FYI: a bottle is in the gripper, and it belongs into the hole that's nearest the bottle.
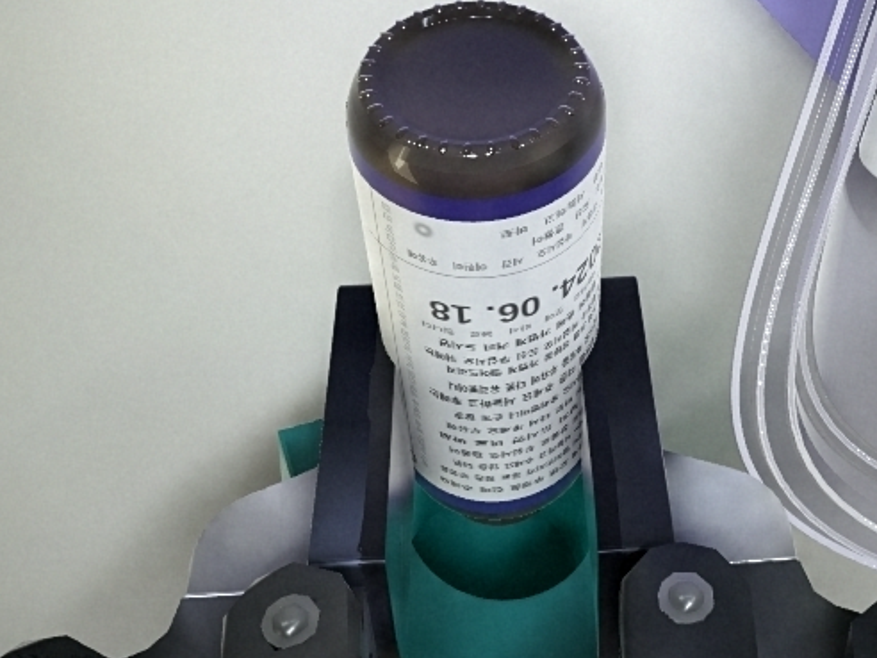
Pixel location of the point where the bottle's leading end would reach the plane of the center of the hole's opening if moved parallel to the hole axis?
[497, 488]

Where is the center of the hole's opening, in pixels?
[502, 506]

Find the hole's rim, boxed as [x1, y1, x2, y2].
[405, 422, 597, 600]

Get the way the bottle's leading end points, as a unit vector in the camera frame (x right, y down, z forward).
[-0.02, 0.69, 0.72]

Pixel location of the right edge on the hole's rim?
[597, 521]

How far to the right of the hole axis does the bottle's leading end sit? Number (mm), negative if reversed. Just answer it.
-1.1

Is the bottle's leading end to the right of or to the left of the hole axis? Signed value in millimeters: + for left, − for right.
1.1

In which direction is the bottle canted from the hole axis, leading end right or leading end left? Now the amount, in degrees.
Right, 7°

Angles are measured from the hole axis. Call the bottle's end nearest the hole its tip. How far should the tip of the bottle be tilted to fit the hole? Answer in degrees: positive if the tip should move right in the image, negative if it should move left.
-7°

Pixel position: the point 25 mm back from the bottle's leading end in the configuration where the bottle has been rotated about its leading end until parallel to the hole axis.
[518, 360]

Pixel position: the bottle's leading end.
[500, 468]

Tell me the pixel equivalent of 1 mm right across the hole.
7.6

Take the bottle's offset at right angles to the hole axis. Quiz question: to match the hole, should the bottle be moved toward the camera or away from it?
Toward it

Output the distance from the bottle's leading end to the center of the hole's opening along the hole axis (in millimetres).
5.3 mm

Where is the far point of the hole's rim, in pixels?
[516, 423]

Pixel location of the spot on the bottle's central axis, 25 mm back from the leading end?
[493, 358]
